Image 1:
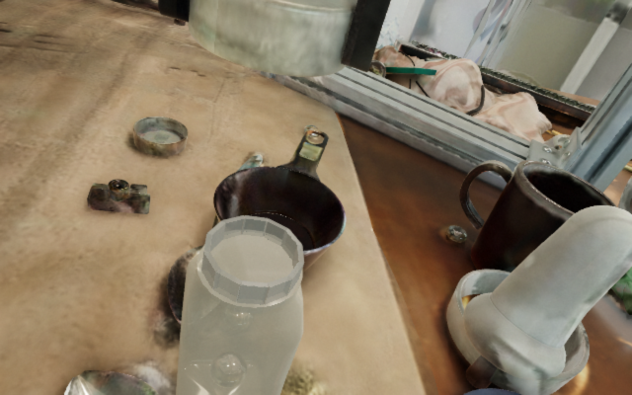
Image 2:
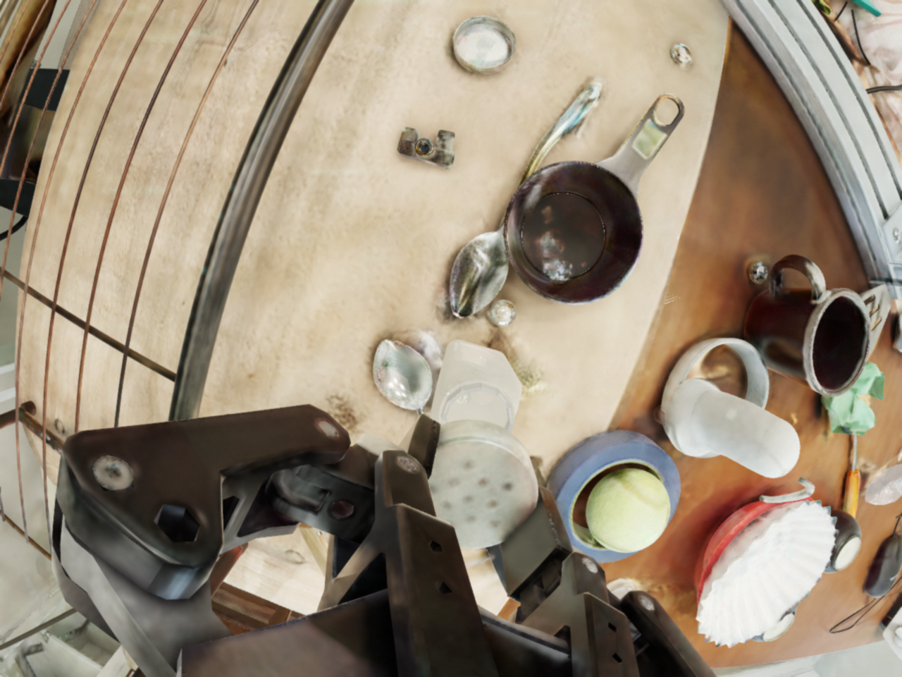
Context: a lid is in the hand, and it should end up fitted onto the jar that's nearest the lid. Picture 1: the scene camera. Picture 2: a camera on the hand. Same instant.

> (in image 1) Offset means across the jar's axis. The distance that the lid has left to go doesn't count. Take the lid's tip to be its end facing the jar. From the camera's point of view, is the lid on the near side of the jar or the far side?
The far side.
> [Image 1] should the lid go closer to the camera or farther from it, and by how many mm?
closer to the camera, 3 mm
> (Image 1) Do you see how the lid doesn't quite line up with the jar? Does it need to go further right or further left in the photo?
It needs to go further right.
